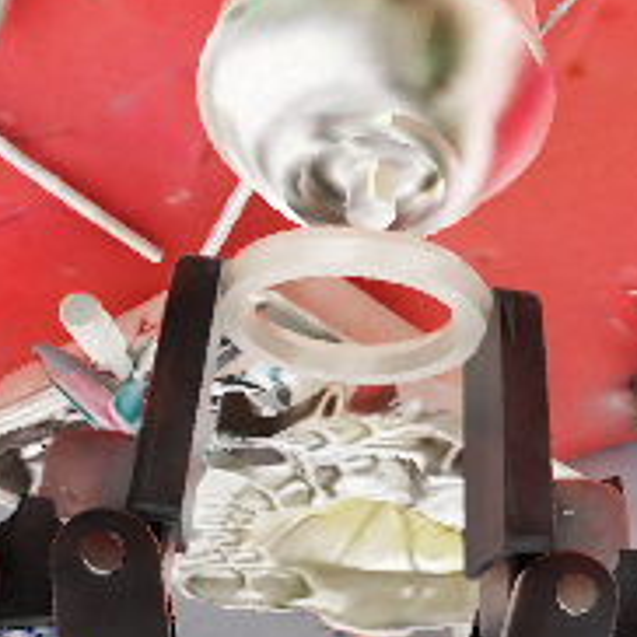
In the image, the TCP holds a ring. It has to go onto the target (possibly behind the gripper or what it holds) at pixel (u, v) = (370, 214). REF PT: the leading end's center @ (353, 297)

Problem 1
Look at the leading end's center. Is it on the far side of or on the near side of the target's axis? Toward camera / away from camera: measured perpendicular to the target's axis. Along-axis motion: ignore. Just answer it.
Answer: near side

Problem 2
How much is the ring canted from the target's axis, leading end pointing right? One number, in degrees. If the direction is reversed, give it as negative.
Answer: 1

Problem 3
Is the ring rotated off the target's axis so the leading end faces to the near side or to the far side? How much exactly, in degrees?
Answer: 7° to the near side

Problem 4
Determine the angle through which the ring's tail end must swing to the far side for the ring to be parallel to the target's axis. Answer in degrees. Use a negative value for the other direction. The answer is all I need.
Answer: -7
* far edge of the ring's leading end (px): (351, 355)
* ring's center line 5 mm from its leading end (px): (351, 327)
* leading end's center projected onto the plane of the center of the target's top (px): (358, 203)
